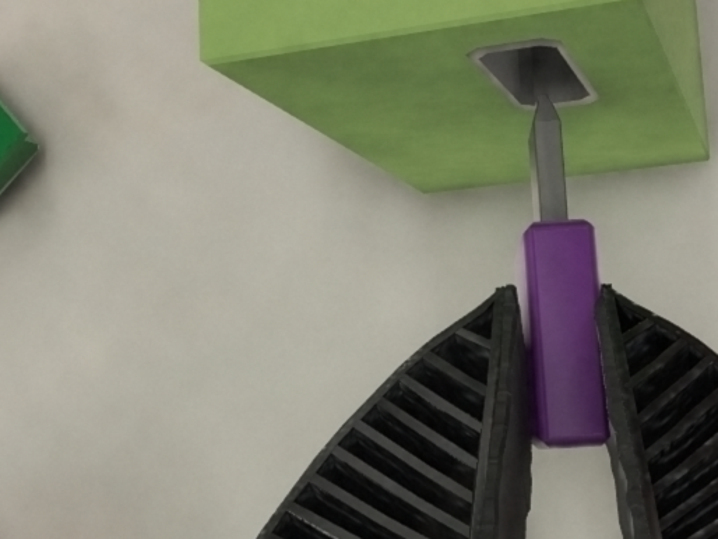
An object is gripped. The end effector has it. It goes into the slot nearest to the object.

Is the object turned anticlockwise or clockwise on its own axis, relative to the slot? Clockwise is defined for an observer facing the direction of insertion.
clockwise
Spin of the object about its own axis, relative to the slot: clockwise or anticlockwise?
clockwise
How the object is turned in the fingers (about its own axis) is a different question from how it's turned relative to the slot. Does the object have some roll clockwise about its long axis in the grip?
yes
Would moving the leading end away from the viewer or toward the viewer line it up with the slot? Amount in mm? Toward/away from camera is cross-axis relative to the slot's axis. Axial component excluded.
6 mm toward
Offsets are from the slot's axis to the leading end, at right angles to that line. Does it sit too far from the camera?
Yes.
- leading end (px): (541, 101)
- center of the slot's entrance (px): (537, 78)
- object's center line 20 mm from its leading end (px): (553, 251)
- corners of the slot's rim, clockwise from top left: (474, 55), (553, 43), (592, 98), (523, 107)
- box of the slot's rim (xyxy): [474, 43, 592, 107]
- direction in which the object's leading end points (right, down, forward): [-0.06, -0.98, 0.17]
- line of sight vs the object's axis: 74°
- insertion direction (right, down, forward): [-0.05, -0.98, 0.17]
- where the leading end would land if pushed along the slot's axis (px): (541, 90)
